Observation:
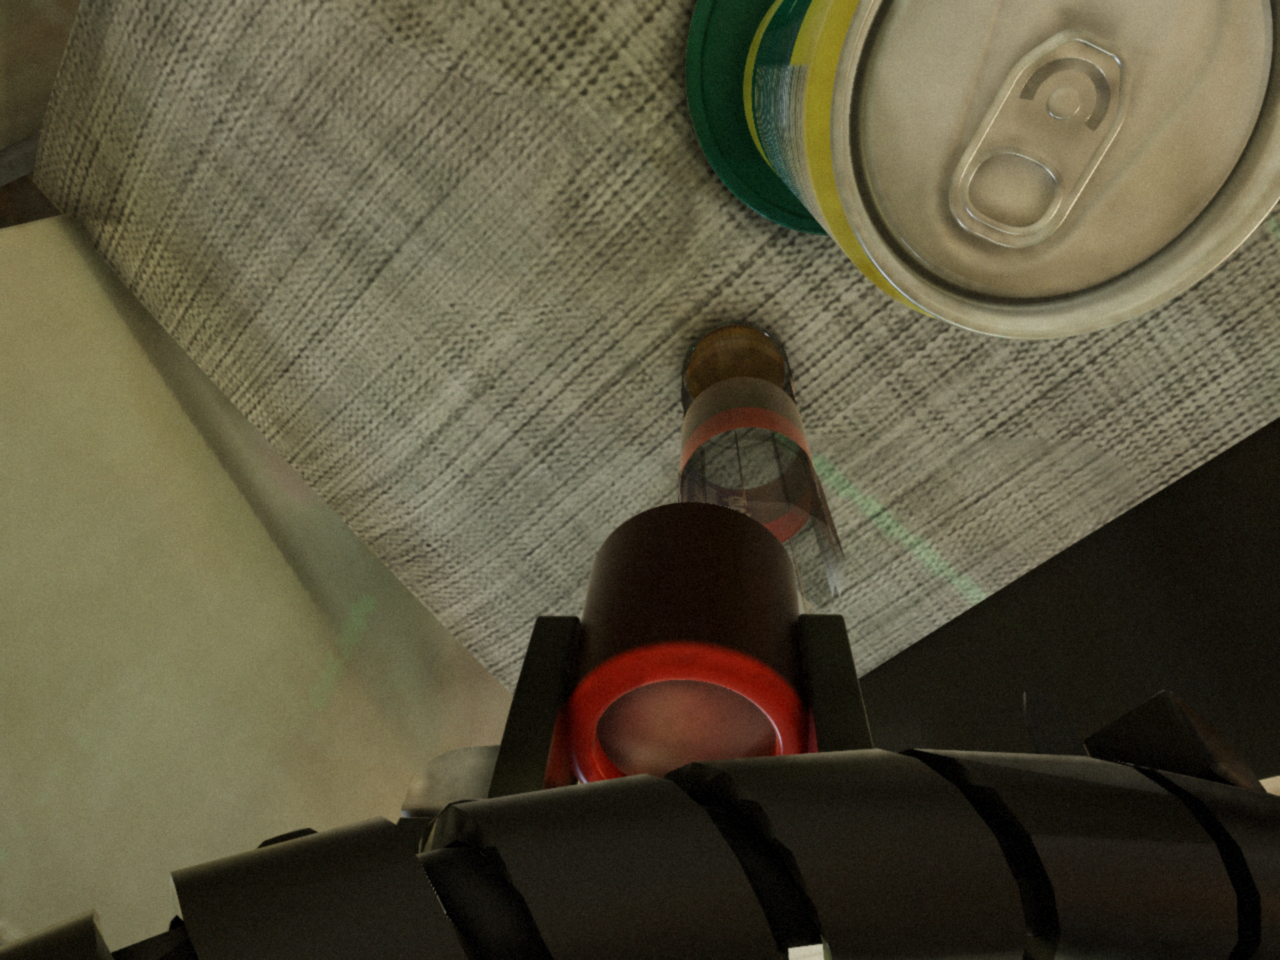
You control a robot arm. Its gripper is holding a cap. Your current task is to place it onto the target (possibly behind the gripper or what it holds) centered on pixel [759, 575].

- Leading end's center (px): (692, 589)
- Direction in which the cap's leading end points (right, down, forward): [0.06, -0.50, 0.87]
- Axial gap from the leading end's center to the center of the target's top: 6.5 mm
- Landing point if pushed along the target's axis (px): (692, 570)
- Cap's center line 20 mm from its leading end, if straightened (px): (693, 657)

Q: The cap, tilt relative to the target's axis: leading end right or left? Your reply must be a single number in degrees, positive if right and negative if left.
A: +1

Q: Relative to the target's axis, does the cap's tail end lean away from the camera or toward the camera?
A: Away

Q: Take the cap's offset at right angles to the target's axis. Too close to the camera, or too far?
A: Too close.

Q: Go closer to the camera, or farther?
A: Farther.
